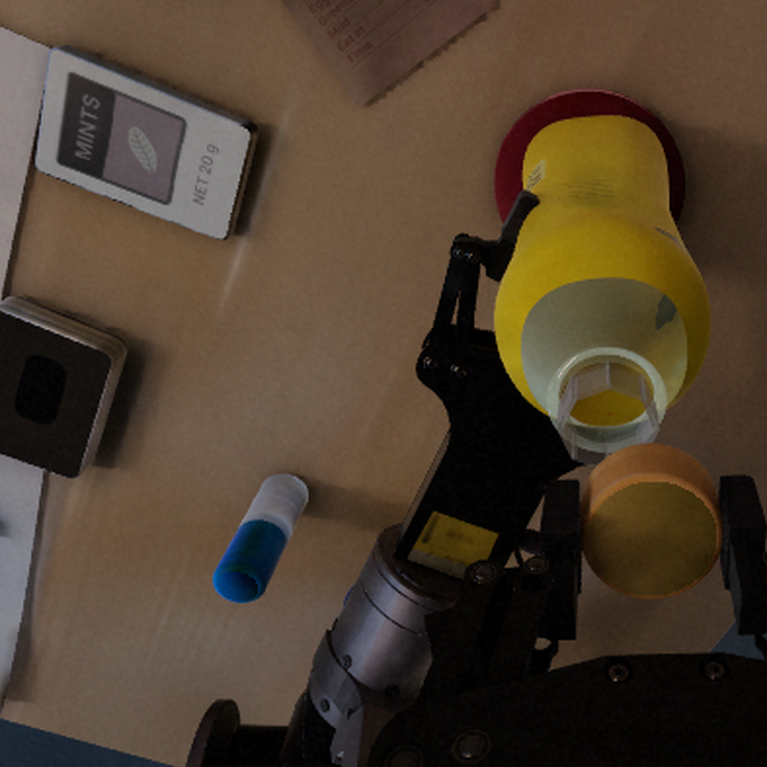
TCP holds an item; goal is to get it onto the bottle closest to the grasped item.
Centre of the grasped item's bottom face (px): (648, 505)
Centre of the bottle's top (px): (608, 429)
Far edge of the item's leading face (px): (653, 565)
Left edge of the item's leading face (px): (580, 511)
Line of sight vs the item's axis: 27 degrees
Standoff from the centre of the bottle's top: 26 mm
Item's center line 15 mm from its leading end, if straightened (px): (653, 547)
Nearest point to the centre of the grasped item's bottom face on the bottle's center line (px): (612, 490)
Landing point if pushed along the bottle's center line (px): (641, 443)
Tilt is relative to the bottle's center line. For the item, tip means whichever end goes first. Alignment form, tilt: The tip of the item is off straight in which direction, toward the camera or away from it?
The tip is off straight by 11° away from the camera.
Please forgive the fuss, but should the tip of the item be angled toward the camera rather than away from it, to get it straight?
Yes
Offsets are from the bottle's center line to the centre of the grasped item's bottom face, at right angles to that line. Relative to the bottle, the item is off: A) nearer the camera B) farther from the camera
B
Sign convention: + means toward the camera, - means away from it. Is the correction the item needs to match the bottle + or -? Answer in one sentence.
The correction is +.
